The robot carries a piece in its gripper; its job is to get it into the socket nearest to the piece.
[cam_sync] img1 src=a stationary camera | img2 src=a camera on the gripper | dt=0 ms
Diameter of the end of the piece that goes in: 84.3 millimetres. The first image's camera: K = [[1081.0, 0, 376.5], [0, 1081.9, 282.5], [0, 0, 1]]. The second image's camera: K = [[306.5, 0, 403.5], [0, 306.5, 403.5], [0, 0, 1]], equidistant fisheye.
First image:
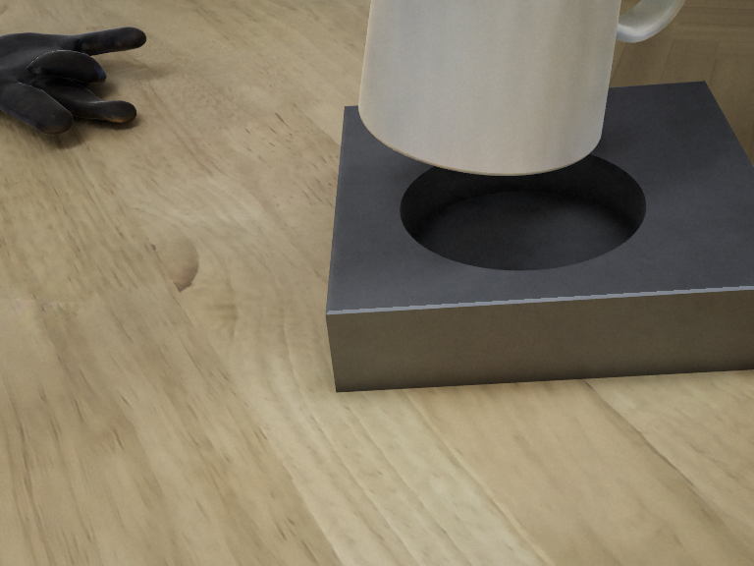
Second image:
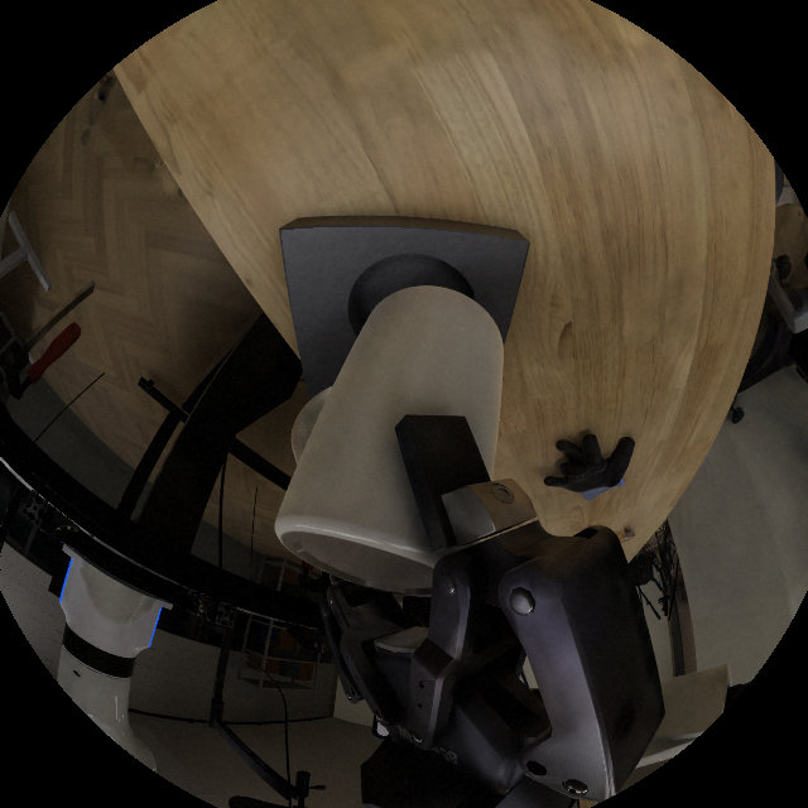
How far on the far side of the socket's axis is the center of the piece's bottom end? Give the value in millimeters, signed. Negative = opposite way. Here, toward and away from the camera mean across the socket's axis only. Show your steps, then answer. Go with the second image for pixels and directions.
The second image: leading end at (432, 350), socket at (412, 315)
The first image: leading end at (479, 117), socket at (521, 202)
Let g be the gap along the axis, d the offset away from the second image's camera, and s the offset to the right in the second image
s ≈ 13.6 mm
In the second image it looks 19.7 mm out along the axis: 0.48 g + 0.88 d - 0.06 s = 19.7
In the first image it looks 29.8 mm out along the axis: 0.86 g + 0.51 d - 0.06 s = 29.8
Solving: g = 32.2 mm, d = 5.8 mm
Final answer: 5.8

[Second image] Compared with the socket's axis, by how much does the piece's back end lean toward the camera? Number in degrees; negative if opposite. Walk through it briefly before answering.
If it were straight, the piece would be seen about 35° from end-on
It's seen about 35° from end-on
Its back end leans 35 - 35 = 0°
Final answer: 0

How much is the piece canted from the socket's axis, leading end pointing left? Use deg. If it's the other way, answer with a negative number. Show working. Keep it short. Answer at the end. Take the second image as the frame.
Leading end at (432, 350)
50 mm back along its center line: (415, 408)
If it were straight, that would be at (431, 411)
The difference has a component of 16.1 px left
At about 2.11 px/mm, that's 16.1 / 2.11 = 7.6 mm
Its back end leans asin(7.6 / 50) = 9° that way, so its leading end points right
Final answer: -9

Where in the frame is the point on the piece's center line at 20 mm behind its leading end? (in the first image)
(486, 63)

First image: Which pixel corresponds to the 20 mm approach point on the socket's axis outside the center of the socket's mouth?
(520, 153)

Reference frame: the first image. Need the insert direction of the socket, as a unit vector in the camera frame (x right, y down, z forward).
[0.08, 0.82, 0.57]

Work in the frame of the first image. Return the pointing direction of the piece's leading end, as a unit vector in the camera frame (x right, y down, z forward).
[-0.07, 0.81, 0.58]

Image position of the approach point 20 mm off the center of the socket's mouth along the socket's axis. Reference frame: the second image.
(410, 330)

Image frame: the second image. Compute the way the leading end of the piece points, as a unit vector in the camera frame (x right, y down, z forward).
[0.22, -0.68, 0.70]

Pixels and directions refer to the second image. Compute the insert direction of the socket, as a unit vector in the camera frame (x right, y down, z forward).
[0.07, -0.71, 0.70]

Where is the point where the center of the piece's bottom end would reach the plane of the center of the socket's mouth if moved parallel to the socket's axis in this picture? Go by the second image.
(431, 323)

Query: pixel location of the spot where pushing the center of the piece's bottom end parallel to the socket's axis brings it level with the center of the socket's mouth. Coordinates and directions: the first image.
(481, 197)
